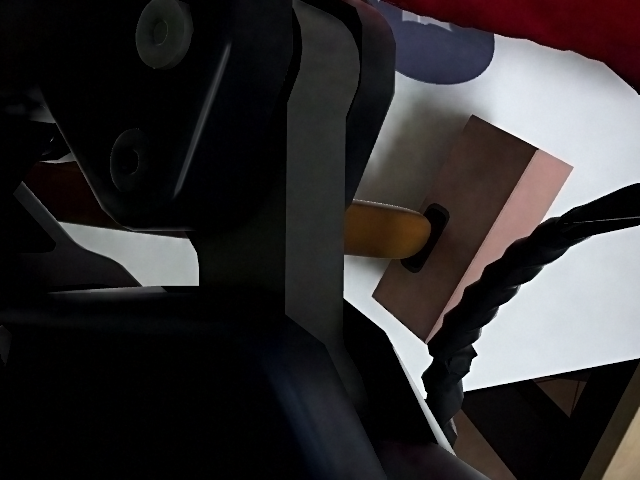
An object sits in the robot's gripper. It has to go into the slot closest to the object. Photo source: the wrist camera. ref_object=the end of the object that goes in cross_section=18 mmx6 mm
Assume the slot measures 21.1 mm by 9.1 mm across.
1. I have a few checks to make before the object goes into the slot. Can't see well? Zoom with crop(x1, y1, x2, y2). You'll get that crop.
crop(310, 140, 490, 320)
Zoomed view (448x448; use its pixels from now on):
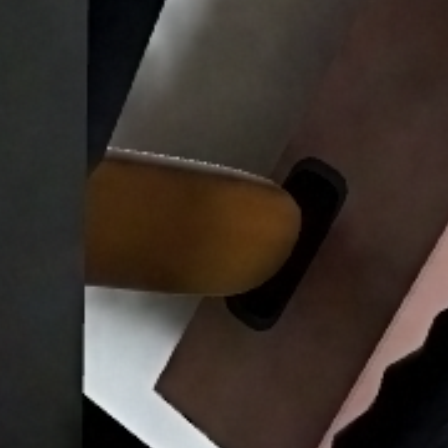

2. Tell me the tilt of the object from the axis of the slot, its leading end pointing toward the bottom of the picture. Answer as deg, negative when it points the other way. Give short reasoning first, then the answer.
Leading end at (283, 244)
30 mm back along its center line: (135, 220)
If it were straight, that would be at (138, 201)
The difference has a component of 19.4 px toward the bottom of the picture
At about 8.02 px/mm, that's 19.4 / 8.02 = 2.4 mm
Its tail end leans asin(2.4 / 30) = 5° that way, so its leading end points toward the top of the picture
Answer: -5

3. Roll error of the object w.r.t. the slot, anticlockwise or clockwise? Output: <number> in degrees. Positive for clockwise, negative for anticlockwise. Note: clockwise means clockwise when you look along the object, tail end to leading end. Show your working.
Across its leading end, its midline runs from (265, 273) to (300, 214)
Matched to the slot, that would run from (267, 275) to (298, 212)
So it's rolled about 5° clockwise
Answer: 5
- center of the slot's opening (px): (284, 244)
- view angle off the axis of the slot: 38 degrees

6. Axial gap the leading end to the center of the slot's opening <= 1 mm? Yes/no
yes
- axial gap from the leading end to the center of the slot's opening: 0.0 mm
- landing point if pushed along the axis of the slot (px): (283, 244)
